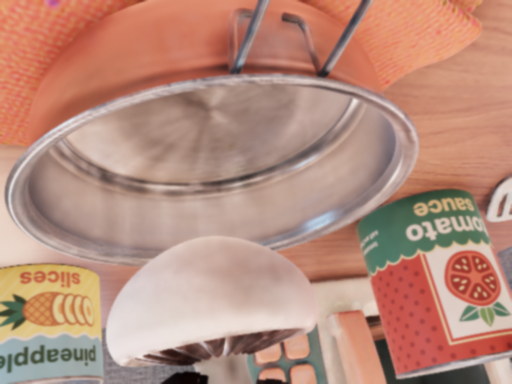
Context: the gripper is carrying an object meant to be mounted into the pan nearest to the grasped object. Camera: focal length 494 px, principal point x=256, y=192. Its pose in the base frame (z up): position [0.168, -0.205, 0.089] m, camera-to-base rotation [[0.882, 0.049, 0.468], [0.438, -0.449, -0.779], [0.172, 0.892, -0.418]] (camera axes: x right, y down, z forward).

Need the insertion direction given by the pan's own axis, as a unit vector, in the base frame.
[0.00, 0.00, -1.00]
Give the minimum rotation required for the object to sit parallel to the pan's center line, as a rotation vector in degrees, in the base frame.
[-3, -2, 0]
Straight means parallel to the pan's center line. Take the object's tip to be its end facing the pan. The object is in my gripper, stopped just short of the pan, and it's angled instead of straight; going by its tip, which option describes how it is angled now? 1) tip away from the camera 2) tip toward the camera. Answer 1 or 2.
2
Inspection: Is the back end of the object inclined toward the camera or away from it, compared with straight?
The back end is inclined 3° away from the camera.
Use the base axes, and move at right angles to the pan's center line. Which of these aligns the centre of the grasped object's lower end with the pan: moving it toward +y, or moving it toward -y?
-y
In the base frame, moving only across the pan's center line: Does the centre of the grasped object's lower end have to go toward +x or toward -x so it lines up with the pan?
+x
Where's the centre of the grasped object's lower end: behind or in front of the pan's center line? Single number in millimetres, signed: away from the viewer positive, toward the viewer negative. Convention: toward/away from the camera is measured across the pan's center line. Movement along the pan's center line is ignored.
-7
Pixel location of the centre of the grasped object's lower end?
x=202, y=240
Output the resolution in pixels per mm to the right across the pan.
3.9
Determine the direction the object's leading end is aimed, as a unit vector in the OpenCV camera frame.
[-0.18, -0.91, 0.36]
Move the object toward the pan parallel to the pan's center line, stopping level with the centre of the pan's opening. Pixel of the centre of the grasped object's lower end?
x=196, y=194
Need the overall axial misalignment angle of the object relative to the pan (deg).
3
